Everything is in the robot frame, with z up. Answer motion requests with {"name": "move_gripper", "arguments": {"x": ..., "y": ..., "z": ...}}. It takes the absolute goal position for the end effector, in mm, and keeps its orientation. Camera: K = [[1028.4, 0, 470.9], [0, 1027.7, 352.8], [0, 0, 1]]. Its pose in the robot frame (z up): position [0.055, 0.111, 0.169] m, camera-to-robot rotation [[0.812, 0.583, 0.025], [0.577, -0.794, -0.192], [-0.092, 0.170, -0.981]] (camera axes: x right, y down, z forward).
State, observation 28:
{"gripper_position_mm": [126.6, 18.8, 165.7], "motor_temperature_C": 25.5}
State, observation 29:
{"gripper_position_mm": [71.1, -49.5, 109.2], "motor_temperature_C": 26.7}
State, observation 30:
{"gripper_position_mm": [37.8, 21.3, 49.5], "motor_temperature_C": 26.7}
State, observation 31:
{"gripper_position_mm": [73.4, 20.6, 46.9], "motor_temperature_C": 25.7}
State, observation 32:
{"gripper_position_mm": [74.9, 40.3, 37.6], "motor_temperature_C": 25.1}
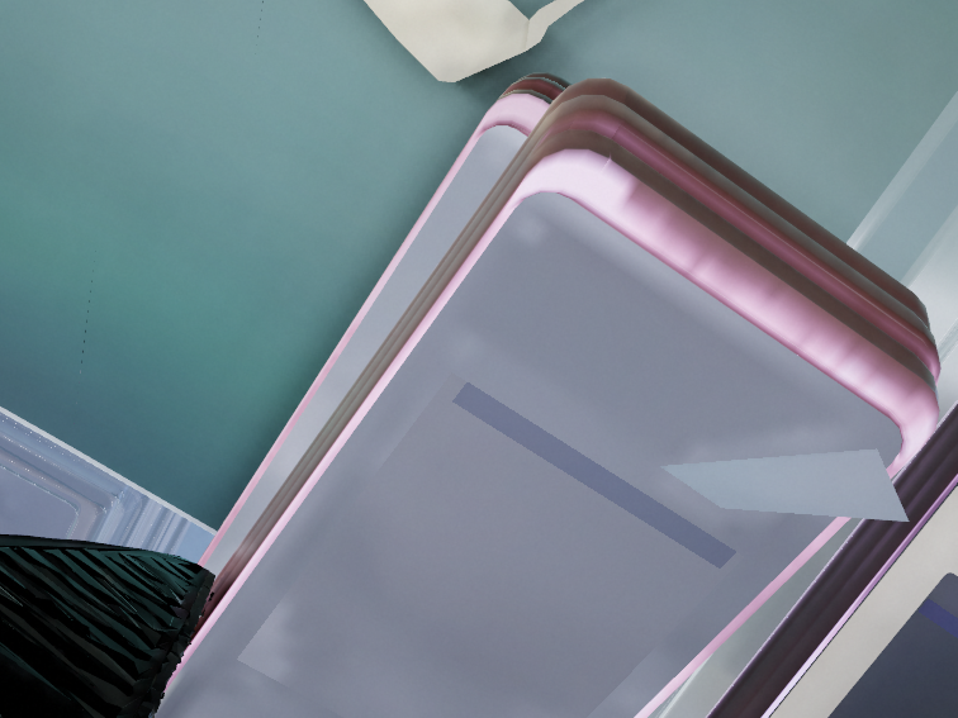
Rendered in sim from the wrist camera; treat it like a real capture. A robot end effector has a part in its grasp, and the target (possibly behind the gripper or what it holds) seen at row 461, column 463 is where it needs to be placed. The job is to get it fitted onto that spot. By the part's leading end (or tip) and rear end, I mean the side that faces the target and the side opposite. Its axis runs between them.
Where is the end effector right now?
[74.9, 40.3, 37.6]
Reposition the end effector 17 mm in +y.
{"name": "move_gripper", "arguments": {"x": 74.9, "y": 57.3, "z": 37.6}}
